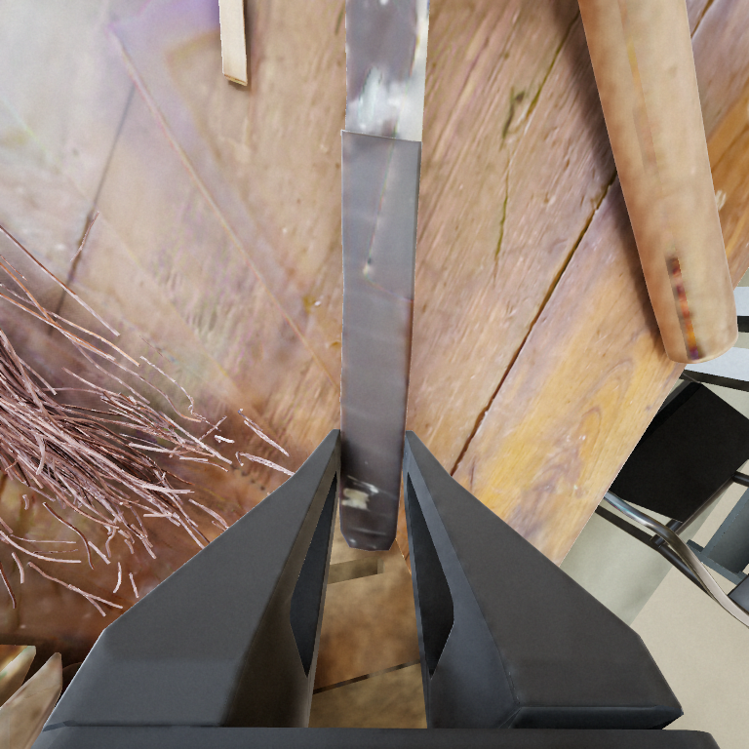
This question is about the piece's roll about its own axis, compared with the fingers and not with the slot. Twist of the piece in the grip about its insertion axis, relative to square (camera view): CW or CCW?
CW
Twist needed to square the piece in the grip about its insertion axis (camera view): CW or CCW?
CCW
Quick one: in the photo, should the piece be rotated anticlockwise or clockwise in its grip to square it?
It should be rotated anticlockwise in its grip.
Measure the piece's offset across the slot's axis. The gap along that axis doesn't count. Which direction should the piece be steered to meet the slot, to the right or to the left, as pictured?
It should be steered to the left.
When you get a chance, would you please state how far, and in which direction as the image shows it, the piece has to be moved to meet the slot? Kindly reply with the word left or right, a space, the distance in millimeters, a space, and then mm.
left 6.5 mm
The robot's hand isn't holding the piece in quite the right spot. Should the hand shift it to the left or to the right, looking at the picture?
It should shift it to the left.
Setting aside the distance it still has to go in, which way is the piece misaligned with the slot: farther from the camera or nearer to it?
Farther
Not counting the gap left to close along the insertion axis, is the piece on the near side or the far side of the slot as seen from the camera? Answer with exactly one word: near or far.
far
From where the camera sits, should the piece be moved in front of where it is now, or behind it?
in front
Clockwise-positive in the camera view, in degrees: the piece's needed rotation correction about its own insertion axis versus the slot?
-23.9°
